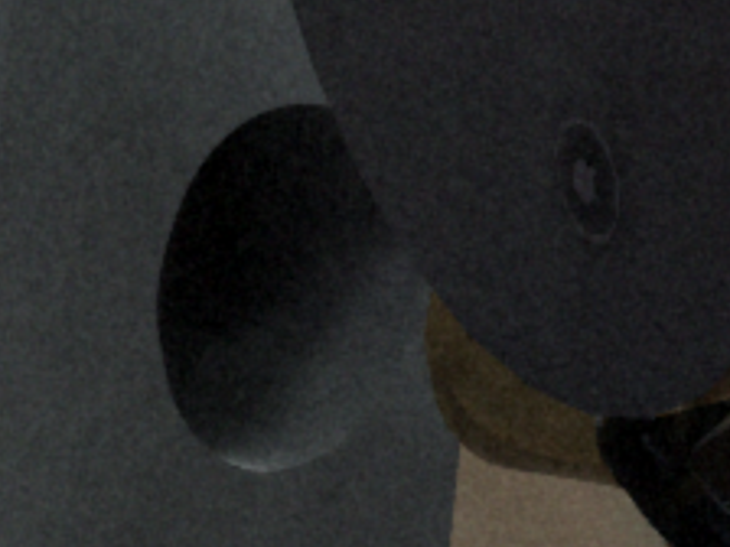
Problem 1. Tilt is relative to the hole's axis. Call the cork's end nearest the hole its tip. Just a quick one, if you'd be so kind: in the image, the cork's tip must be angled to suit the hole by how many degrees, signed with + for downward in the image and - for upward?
+3°

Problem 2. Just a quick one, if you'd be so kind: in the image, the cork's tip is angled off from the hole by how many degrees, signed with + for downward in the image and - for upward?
-3°

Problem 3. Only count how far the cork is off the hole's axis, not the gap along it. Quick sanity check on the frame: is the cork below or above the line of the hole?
Above

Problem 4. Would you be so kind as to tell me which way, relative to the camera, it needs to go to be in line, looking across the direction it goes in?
Toward the camera

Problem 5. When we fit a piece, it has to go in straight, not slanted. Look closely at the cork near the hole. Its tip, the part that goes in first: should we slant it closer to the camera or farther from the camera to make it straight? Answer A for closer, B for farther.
A

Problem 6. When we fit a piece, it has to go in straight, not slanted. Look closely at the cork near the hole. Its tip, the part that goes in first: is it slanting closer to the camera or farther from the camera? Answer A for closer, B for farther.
B
